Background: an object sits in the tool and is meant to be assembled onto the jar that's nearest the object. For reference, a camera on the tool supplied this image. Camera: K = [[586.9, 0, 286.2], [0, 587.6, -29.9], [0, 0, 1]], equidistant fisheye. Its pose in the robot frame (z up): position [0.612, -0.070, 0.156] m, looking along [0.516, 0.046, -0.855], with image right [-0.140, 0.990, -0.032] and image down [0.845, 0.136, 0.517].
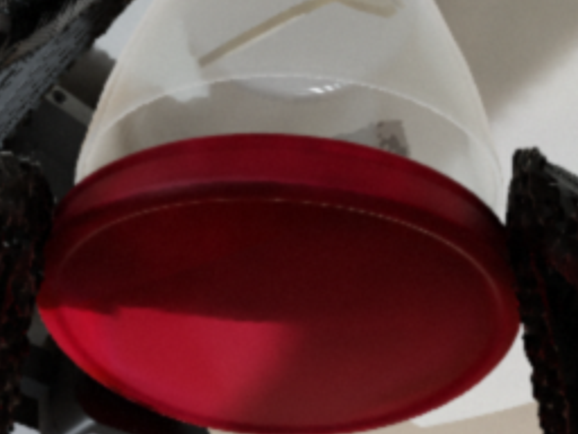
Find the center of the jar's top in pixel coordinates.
(287, 232)

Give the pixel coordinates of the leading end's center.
(277, 312)

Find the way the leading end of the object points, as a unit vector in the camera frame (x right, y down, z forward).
[0.05, -0.39, 0.92]

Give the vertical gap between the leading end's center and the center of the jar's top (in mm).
15.0

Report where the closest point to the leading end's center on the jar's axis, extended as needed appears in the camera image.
(285, 294)

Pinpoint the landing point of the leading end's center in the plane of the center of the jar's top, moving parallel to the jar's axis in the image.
(280, 253)

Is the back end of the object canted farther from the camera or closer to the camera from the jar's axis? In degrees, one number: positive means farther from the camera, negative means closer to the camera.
-8

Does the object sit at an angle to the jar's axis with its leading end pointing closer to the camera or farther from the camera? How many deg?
8° farther

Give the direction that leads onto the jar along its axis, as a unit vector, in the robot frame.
[0.00, 0.00, -1.00]

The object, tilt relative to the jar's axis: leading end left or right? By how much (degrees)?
1° right

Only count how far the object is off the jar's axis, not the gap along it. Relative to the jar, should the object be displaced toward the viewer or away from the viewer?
Toward the viewer

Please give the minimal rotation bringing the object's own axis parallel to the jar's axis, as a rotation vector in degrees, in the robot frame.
[-2, 8, 0]
